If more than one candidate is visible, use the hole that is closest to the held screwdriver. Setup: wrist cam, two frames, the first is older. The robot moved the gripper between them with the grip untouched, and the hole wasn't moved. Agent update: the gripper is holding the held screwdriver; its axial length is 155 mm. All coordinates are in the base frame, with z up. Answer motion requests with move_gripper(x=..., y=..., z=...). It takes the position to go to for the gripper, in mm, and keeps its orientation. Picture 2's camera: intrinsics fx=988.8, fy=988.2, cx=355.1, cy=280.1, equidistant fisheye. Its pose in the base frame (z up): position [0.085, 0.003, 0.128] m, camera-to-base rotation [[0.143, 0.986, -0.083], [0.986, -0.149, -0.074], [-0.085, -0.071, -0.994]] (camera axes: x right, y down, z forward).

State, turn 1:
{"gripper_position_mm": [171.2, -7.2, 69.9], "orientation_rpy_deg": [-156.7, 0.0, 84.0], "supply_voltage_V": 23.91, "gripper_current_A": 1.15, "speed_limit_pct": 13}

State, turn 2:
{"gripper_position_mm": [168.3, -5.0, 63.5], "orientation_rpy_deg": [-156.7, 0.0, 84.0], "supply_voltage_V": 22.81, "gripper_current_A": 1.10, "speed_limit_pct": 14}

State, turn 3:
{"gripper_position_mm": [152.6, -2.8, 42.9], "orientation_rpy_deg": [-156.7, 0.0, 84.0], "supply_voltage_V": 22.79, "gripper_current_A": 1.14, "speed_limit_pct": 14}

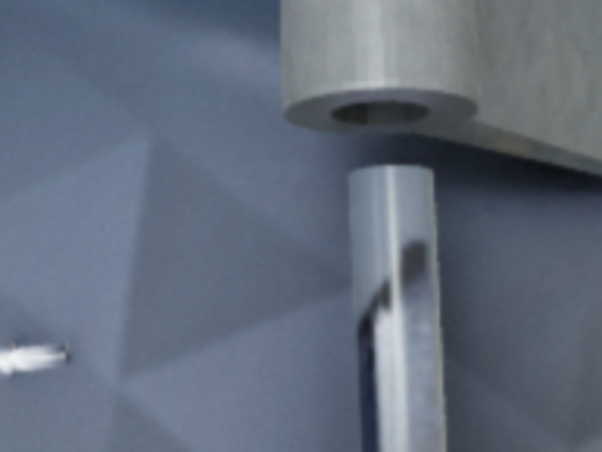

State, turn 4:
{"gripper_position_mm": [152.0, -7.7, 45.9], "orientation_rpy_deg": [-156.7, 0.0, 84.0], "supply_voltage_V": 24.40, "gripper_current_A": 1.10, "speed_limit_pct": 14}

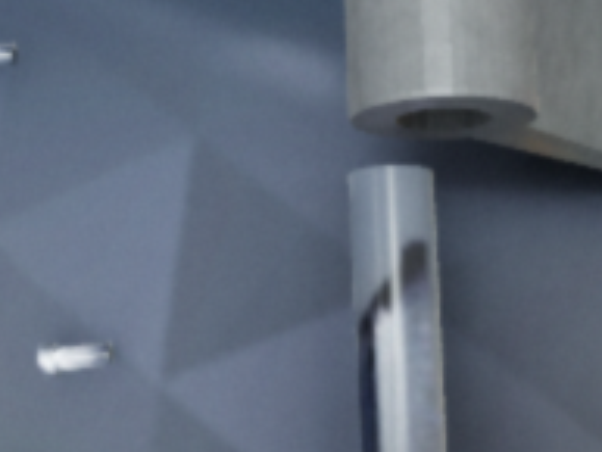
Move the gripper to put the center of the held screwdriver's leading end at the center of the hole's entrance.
move_gripper(x=149.0, y=-2.6, z=49.6)
